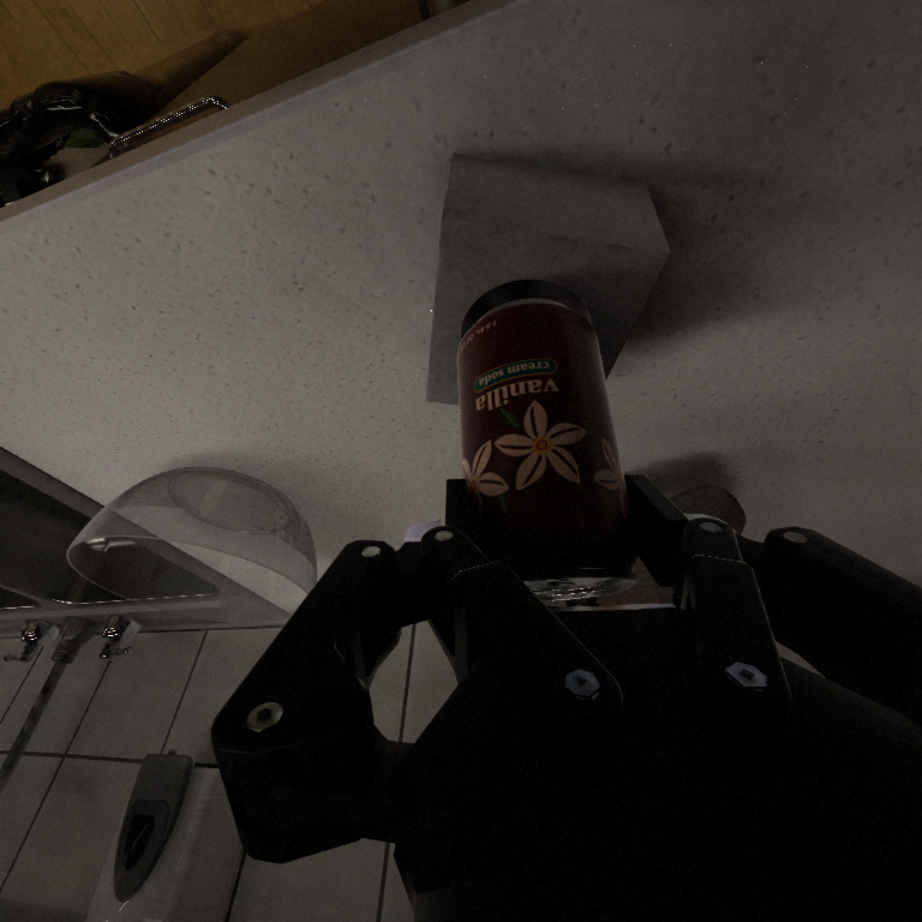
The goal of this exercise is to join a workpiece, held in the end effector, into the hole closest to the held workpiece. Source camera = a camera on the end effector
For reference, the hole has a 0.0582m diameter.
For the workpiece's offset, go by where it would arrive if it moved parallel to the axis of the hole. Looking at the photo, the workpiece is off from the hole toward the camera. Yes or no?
Yes
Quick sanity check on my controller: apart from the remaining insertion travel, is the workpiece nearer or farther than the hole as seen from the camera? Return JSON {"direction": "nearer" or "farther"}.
{"direction": "nearer"}
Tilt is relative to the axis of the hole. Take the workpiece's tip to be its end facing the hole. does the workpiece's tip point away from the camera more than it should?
no
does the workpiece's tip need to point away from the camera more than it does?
yes
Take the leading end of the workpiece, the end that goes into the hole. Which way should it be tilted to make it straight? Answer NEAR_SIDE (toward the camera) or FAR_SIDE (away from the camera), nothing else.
FAR_SIDE
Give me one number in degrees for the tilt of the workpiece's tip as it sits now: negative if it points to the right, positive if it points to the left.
+4°
